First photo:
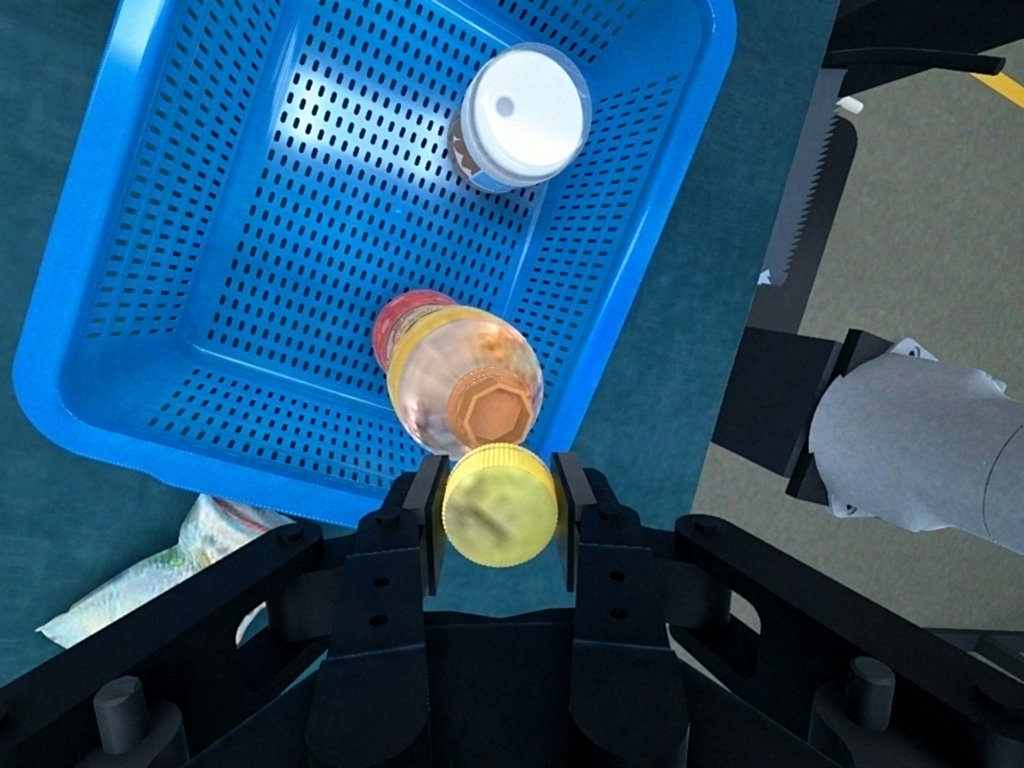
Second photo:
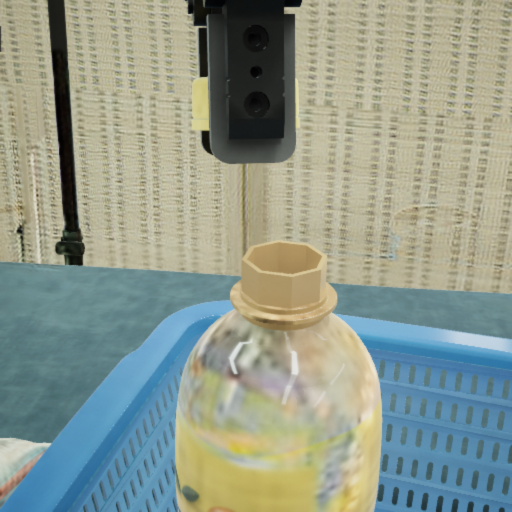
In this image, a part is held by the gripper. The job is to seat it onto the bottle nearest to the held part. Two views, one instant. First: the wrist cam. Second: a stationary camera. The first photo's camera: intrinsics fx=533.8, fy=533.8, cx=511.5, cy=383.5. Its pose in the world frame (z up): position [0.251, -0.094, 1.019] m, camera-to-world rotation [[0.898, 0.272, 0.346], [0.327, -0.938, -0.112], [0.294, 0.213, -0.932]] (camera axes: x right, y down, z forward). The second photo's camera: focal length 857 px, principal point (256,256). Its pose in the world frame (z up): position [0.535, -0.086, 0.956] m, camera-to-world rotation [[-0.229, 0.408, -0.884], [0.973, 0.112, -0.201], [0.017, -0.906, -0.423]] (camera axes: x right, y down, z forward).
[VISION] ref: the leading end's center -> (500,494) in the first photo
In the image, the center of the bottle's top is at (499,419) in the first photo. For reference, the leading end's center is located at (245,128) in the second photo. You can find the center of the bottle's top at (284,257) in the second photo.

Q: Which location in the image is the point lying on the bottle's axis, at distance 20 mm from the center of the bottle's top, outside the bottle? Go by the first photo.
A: (516,437)

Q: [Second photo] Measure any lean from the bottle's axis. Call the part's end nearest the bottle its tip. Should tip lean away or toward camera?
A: away

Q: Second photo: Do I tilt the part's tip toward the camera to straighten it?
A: No.

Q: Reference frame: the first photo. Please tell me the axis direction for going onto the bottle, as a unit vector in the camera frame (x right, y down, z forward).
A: [-0.29, -0.21, 0.93]

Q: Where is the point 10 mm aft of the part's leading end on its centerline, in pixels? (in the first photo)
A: (500,510)

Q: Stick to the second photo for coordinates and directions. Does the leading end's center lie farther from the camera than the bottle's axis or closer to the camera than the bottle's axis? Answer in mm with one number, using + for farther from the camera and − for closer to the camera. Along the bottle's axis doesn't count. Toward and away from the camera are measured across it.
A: +8.3

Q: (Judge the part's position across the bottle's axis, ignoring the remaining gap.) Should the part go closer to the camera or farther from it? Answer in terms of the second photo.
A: Closer

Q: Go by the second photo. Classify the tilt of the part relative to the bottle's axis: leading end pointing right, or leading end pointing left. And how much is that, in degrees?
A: right, 2.4 deg

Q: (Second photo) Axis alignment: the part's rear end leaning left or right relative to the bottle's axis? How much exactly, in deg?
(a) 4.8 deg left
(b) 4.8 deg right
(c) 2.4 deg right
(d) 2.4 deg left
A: d

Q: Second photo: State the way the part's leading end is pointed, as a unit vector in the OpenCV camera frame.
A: [0.02, 0.99, 0.17]

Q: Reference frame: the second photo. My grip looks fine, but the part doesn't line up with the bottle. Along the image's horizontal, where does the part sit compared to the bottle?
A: To the left of it.

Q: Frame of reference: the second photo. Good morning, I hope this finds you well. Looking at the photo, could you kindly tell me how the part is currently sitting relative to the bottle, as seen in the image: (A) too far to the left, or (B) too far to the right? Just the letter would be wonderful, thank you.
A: A

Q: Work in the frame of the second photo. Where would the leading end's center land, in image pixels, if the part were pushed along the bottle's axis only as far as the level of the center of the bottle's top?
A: (244,244)

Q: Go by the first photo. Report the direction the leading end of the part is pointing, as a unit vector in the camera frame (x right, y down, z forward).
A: [-0.03, -0.23, 0.97]

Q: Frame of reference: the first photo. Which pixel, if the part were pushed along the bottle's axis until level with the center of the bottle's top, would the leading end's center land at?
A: (471,451)

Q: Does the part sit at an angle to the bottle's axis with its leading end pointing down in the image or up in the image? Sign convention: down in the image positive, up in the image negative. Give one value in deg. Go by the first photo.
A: -0.3
